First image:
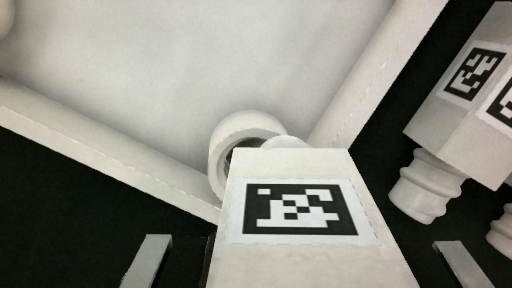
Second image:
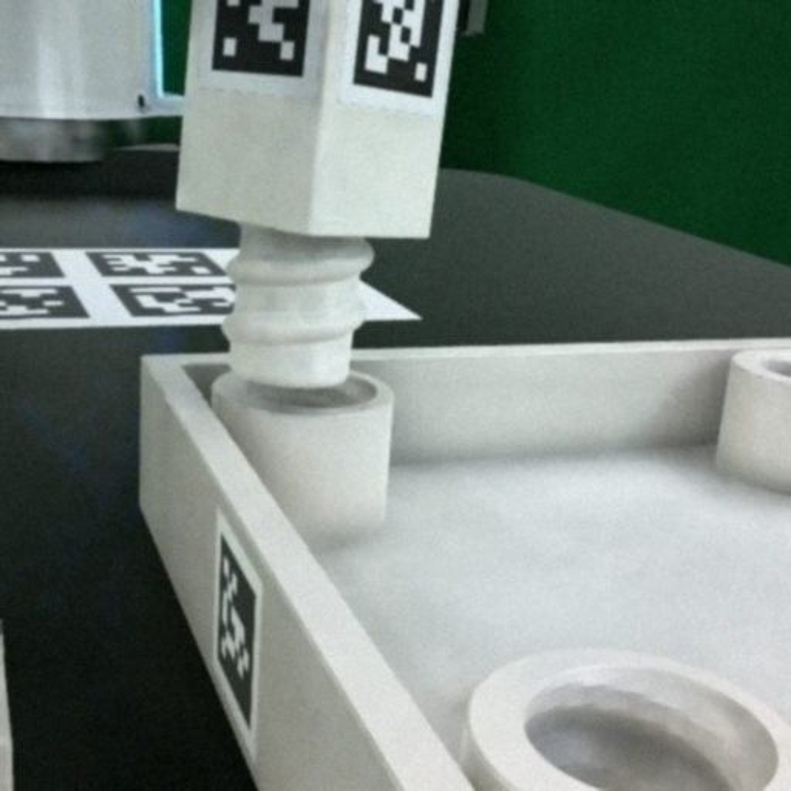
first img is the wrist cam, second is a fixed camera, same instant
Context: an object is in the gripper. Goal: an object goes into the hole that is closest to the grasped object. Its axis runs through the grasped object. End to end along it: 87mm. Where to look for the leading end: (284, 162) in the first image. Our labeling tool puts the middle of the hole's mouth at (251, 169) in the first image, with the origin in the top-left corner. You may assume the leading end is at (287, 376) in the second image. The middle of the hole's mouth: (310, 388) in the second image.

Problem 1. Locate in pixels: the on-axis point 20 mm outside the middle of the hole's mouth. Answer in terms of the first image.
(256, 194)

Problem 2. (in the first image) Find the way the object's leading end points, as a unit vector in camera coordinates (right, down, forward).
[0.02, -0.34, 0.94]

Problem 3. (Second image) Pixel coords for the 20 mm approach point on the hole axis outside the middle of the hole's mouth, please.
(316, 278)

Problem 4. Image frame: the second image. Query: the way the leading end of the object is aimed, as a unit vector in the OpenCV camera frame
[-0.12, 0.97, 0.21]

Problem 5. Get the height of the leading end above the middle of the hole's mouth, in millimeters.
5 mm

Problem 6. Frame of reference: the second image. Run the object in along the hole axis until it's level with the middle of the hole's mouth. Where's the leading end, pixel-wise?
(286, 405)

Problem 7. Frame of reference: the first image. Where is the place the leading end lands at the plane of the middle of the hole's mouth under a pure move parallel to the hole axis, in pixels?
(282, 156)

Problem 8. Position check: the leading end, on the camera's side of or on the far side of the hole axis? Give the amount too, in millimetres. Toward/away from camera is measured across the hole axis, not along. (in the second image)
camera's side, 11 mm

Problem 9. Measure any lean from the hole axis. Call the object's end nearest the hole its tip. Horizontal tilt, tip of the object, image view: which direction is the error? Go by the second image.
Left

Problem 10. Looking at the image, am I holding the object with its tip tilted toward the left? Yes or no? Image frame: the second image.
Yes

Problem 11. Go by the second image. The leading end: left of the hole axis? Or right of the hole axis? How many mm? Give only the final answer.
left, 4 mm

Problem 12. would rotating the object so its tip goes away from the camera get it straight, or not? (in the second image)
yes

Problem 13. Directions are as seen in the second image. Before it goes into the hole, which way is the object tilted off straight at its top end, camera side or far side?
Far side
